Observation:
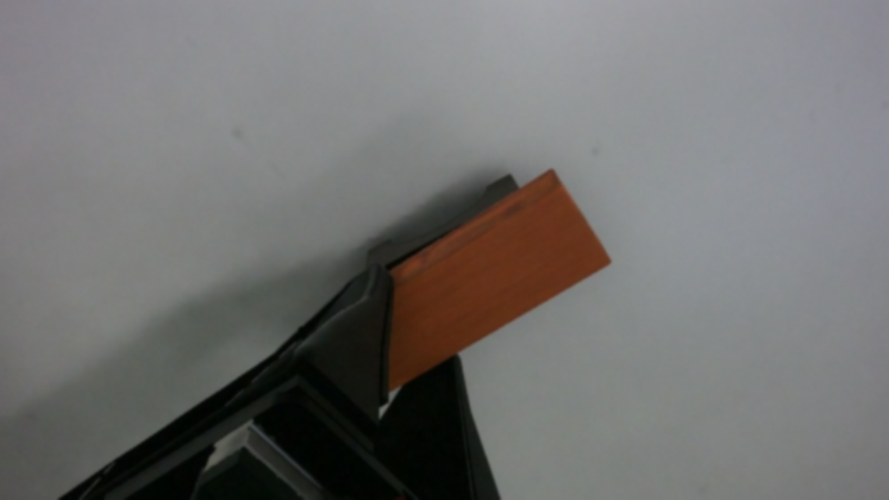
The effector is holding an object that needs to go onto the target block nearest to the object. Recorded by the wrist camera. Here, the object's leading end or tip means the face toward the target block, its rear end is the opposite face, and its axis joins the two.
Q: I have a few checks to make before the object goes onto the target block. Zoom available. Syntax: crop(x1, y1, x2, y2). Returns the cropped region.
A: crop(200, 60, 620, 480)
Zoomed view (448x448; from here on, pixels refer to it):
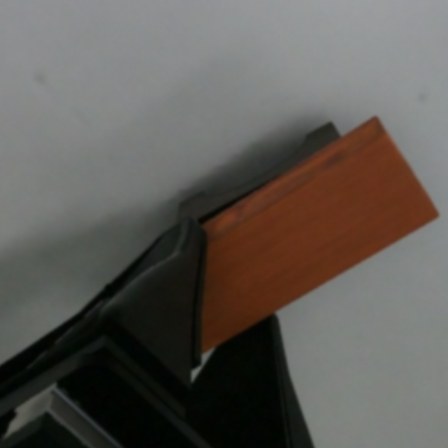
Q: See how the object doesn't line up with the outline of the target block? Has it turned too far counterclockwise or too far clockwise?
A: counterclockwise
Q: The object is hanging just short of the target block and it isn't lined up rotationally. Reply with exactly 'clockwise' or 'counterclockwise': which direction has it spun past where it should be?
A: counterclockwise
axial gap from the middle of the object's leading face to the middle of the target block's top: 12.1 mm
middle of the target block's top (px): (279, 227)
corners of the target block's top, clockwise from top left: (170, 232), (344, 139), (388, 222), (219, 309)
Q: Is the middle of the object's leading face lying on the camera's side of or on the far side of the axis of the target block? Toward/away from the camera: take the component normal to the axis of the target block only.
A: camera's side
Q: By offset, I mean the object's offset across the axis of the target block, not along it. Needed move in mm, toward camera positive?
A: -2.6 mm
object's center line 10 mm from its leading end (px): (271, 253)
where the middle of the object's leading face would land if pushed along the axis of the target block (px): (267, 221)
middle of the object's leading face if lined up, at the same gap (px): (282, 242)
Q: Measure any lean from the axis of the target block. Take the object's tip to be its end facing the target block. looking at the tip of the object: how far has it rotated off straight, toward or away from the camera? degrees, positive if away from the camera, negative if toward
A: -9°
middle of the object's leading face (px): (269, 235)
